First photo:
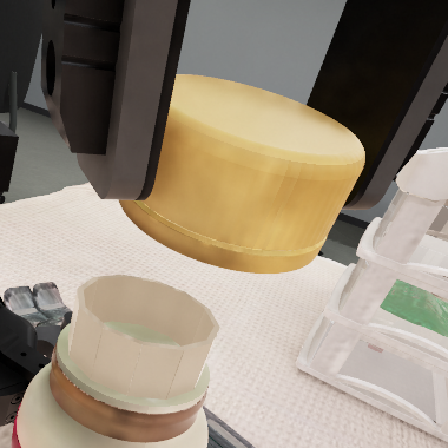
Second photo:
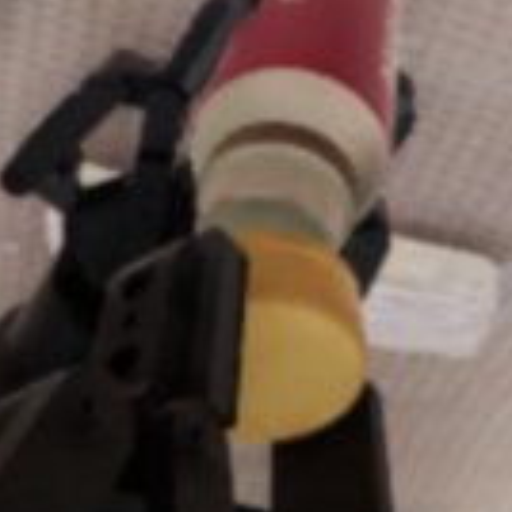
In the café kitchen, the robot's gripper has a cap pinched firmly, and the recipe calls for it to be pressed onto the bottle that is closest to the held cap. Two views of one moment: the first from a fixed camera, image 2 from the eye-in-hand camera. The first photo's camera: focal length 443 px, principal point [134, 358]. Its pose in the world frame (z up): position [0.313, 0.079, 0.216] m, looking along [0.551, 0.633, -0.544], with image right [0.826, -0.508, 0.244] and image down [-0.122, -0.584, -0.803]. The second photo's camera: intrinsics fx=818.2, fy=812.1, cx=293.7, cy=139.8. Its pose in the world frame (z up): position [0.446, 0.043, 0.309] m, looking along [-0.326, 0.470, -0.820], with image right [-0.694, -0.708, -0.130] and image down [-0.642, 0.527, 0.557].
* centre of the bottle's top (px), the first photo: [149, 307]
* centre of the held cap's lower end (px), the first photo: [218, 213]
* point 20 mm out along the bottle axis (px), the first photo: [175, 223]
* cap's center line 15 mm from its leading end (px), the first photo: [248, 132]
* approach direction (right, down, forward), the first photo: [-0.24, 0.80, 0.54]
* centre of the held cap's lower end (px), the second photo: [259, 306]
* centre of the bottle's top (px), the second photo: [265, 249]
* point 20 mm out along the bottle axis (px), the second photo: [250, 312]
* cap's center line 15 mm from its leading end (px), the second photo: [261, 366]
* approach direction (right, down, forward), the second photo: [0.13, -0.56, 0.82]
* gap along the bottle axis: 0.0253 m
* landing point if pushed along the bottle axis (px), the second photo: [278, 224]
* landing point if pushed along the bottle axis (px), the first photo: [179, 323]

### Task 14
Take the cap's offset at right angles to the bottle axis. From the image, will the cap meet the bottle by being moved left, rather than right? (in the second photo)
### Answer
Yes

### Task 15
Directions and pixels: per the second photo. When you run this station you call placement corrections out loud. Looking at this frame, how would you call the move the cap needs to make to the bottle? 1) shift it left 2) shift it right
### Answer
1

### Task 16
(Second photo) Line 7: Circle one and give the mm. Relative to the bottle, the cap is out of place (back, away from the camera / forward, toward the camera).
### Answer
Forward, toward the camera, 8.1 mm

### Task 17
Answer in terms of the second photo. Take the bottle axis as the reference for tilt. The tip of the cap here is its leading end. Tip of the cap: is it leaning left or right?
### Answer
Left.

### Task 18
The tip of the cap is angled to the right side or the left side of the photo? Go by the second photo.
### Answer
It is angled to the left side.

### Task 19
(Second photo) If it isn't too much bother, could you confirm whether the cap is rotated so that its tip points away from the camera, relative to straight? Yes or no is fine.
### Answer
Yes

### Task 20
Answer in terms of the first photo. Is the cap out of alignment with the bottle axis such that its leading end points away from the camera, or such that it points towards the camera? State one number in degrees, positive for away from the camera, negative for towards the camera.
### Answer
11

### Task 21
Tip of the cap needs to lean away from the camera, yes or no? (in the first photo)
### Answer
No

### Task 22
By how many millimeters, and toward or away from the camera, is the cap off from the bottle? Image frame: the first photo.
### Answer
3.1 mm toward the camera.

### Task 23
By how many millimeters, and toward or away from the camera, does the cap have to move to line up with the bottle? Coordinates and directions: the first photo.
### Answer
3.1 mm away from the camera.
